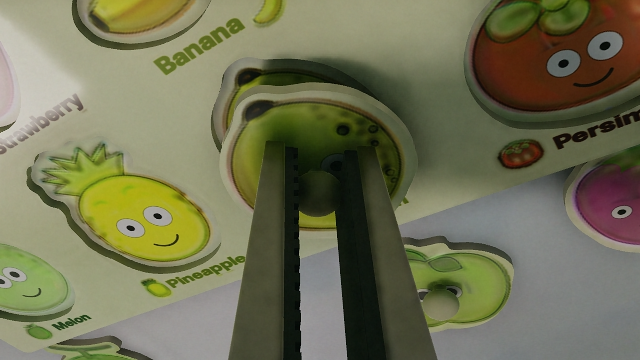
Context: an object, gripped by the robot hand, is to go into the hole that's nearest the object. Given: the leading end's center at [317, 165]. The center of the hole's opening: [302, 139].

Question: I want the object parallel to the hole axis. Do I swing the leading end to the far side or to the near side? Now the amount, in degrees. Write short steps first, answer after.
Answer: If it were straight, the object would be seen about 43° from end-on
It's seen about 42° from end-on
Its back end leans 43 - 42 = 1° to the near side, so its leading end points to the far side
Answer: Near side, 1°
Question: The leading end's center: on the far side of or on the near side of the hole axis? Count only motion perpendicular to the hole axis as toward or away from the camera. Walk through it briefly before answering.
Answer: Leading end at [317, 165], hole at [302, 139]
Gap along the axis ≈ 12.5 mm
Pushed straight in, it lands at [320, 134]
Its miss has a component of 7.4 px to the near side
Scale that way ≈ 2.78 px/mm
Offset = 7.4 / 2.78 = 2.7 mm
Answer: Near side
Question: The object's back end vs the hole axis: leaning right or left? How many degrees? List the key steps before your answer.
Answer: Leading end at [317, 165]
10 mm back along its center line: [318, 192]
If it were straight, that would be at [313, 192]
The difference has a component of 4.6 px right
At about 4.07 px/mm, that's 4.6 / 4.07 = 1.1 mm
Its back end leans asin(1.1 / 10) = 6° that way, so its leading end points left
Answer: Right, 6°
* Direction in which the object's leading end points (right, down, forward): [-0.03, -0.69, 0.73]
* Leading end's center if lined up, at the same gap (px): [297, 169]
